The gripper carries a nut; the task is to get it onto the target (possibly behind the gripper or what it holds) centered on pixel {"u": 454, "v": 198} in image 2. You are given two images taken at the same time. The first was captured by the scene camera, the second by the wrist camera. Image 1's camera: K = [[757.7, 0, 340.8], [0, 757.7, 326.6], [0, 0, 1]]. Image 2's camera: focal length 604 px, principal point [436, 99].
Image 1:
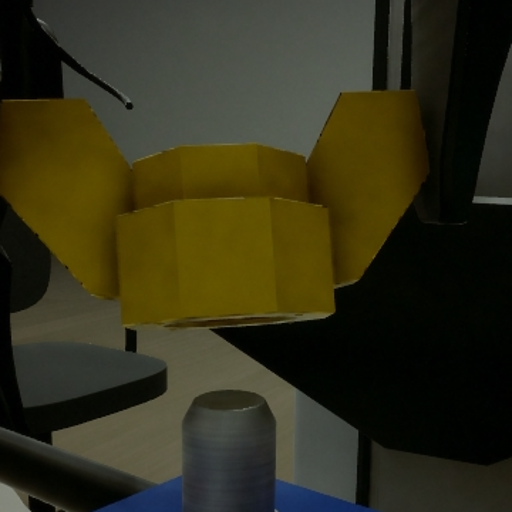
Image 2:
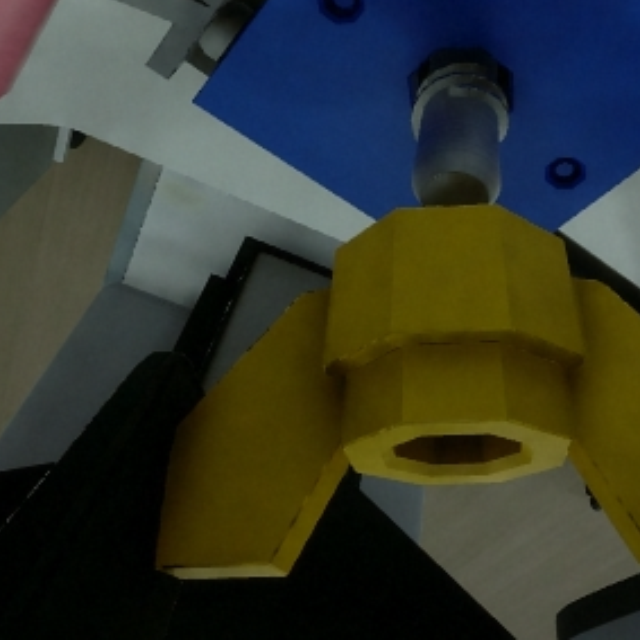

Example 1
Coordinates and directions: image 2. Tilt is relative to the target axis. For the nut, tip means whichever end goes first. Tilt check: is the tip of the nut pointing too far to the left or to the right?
left
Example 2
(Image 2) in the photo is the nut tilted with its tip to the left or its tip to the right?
left
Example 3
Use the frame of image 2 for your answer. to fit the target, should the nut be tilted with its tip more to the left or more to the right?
right
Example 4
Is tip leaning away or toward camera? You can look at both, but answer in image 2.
toward
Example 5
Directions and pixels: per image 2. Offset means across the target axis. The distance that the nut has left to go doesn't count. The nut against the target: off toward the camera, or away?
away
